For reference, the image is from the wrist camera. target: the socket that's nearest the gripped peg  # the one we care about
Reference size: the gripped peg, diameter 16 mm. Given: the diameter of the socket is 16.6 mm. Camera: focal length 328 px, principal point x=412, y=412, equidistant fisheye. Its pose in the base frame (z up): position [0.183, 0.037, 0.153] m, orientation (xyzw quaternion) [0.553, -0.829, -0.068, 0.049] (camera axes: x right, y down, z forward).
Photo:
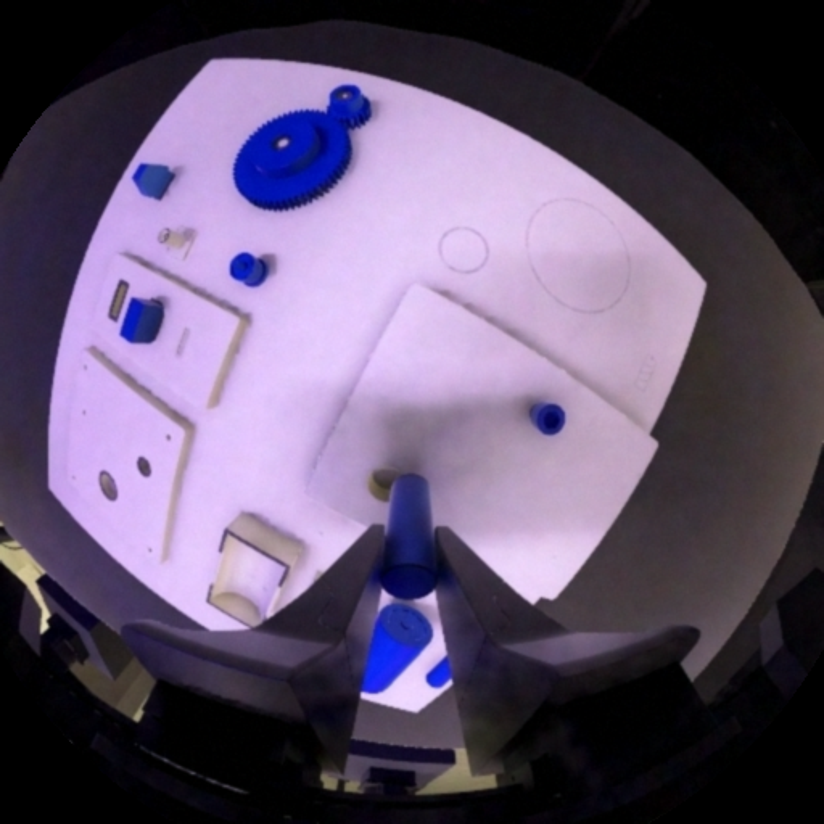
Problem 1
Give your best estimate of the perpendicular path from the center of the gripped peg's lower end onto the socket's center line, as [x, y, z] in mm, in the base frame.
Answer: [2.3, 10.4, 0.0]
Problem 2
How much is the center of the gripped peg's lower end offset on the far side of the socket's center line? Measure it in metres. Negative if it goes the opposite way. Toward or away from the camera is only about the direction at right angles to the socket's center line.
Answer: -0.0029
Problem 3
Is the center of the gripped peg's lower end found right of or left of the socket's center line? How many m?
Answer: right, 0.0103 m
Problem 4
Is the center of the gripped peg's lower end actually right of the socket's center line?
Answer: yes
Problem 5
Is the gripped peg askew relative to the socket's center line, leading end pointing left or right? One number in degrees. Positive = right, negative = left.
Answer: 0
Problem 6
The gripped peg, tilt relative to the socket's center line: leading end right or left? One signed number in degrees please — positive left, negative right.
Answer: 0
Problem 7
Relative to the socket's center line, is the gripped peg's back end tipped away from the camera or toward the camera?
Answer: away
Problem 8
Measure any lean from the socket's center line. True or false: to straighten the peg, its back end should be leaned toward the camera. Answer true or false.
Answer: true
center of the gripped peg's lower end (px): x=411, y=489
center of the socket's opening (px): x=386, y=484
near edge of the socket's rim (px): x=388, y=466
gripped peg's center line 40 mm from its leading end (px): x=409, y=560
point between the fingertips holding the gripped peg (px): x=404, y=538
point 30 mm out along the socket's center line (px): x=381, y=516
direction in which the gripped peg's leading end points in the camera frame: [0.01, -0.33, 0.94]
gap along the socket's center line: 0.0105 m
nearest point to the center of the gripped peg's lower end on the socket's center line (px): x=385, y=494
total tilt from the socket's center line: 10°
